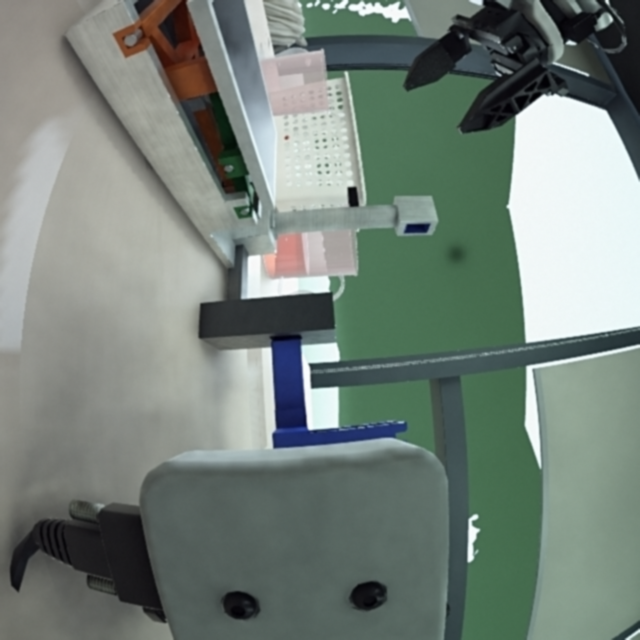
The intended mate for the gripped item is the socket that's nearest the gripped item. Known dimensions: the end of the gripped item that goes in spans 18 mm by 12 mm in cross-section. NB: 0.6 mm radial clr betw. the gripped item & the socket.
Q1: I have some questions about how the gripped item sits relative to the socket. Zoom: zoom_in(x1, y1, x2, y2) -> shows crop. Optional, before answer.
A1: zoom_in(230, 320, 350, 440)
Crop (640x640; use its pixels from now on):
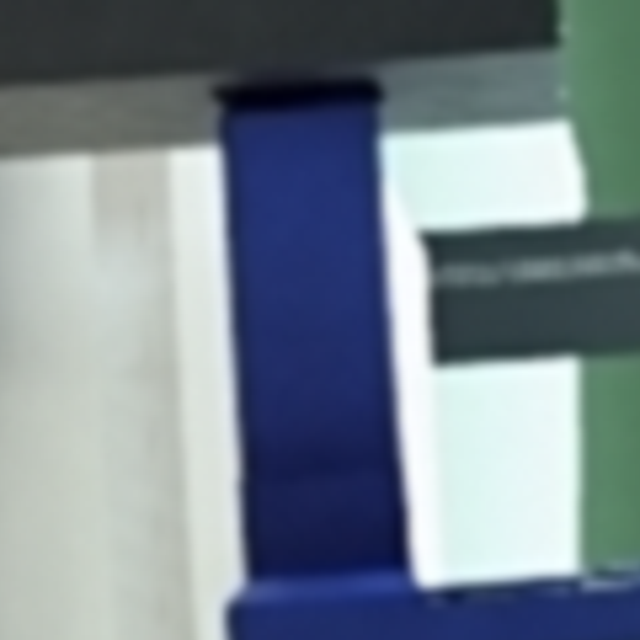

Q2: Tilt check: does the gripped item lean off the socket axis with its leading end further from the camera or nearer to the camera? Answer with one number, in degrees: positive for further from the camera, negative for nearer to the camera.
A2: -1

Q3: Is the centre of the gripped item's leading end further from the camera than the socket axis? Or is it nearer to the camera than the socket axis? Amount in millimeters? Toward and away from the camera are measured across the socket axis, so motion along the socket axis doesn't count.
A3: Hard to tell from this view: probably between 9.0 mm nearer and 2.0 mm further. I'd look again from closer, or from another side.

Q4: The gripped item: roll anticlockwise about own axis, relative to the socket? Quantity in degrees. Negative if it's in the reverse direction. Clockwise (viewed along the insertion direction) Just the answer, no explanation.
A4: -7

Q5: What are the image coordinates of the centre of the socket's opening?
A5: (299, 96)

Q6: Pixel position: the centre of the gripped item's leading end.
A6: (299, 112)

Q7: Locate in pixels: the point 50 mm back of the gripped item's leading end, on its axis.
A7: (329, 552)

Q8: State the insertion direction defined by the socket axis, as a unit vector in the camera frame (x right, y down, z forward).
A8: [-0.06, -0.96, 0.29]

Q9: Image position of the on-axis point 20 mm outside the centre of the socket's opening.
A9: (305, 268)

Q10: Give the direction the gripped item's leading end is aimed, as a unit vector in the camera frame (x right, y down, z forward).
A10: [-0.08, -0.96, 0.26]

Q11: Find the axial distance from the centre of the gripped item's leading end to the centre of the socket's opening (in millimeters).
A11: 1.9 mm

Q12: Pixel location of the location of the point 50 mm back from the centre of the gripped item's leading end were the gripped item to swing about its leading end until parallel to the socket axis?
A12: (318, 553)

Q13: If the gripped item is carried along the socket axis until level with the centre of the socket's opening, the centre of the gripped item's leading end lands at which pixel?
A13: (298, 96)

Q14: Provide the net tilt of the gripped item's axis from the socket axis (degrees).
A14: 2°
